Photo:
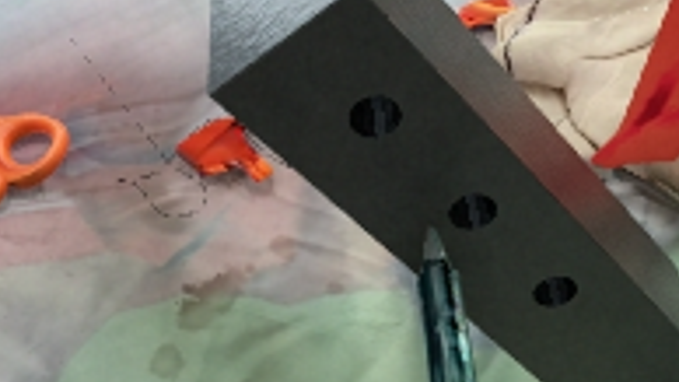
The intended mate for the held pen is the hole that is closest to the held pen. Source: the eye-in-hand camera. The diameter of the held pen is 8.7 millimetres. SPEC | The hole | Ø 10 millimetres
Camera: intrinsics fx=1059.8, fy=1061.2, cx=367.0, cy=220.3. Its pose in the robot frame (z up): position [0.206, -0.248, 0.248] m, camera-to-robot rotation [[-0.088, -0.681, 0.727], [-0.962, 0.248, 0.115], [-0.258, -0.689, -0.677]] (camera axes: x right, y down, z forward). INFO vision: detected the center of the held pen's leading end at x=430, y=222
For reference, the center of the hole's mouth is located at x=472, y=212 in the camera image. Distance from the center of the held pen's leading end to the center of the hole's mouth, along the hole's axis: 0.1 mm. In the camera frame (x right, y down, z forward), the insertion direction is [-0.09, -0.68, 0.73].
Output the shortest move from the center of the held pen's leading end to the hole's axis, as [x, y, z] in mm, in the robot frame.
[0.0, -9.1, -0.2]
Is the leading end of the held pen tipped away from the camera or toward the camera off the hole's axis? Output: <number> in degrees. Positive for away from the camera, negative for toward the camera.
-6.4
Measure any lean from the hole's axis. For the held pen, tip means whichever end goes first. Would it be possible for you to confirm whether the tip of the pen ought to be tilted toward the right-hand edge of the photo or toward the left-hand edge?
It ought to be tilted toward the left-hand edge.
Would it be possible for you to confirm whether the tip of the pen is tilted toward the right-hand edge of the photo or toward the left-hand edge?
It is tilted toward the right-hand edge.
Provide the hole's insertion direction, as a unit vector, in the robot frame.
[1.00, 0.00, 0.00]
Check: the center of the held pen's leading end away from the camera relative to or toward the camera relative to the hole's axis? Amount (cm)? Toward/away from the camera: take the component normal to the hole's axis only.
away, 0.03 cm
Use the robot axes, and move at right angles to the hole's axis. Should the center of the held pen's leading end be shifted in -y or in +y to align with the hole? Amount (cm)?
-y, 0.91 cm
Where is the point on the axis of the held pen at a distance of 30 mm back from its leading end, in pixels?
x=447, y=343
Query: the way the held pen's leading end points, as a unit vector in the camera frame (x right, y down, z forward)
[-0.07, -0.76, 0.64]
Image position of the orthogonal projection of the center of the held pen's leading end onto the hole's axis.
x=473, y=212
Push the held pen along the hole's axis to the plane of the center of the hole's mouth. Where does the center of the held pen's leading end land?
x=430, y=222
